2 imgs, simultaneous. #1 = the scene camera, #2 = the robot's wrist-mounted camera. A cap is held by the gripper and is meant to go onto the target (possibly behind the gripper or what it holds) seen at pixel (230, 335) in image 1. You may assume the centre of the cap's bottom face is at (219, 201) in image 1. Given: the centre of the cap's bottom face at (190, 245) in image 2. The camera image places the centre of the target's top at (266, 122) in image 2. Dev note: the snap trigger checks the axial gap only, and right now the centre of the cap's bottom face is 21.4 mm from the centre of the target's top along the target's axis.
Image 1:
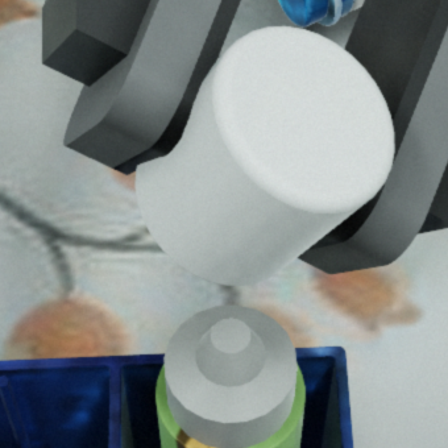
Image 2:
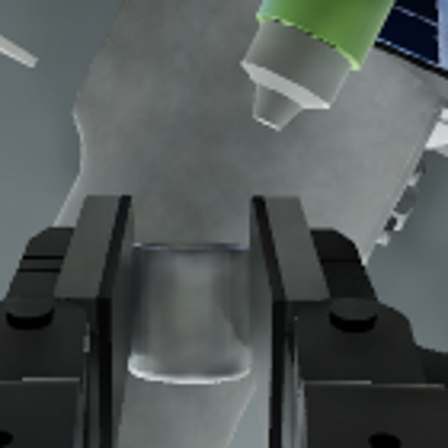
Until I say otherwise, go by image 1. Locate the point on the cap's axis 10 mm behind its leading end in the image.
(267, 155)
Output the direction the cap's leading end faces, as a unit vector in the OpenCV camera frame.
[-0.48, 0.33, 0.81]
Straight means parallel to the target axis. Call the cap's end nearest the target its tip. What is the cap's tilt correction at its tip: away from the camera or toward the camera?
The tip needs 7° toward the camera.
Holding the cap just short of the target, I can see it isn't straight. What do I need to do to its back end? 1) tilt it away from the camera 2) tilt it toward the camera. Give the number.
1
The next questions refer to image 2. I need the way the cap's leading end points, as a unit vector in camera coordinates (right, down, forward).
[0.01, -0.99, 0.11]
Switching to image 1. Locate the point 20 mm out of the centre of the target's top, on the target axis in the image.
(230, 236)
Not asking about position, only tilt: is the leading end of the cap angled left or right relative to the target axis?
Left
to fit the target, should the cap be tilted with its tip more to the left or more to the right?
right
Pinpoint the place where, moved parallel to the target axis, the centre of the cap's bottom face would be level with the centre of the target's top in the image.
(220, 310)
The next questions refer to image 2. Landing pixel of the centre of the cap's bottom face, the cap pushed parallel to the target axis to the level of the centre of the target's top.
(256, 116)
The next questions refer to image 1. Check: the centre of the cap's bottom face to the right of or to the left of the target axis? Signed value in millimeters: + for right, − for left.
-1.1
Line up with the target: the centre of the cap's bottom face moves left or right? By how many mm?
1.1 mm right
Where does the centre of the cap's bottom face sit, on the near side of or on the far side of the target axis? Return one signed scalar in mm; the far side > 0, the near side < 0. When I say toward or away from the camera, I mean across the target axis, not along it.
3.1
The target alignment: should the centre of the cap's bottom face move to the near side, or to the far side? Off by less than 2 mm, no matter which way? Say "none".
Near side
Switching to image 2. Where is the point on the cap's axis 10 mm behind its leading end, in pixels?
(190, 314)
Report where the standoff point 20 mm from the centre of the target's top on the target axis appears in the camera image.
(205, 241)
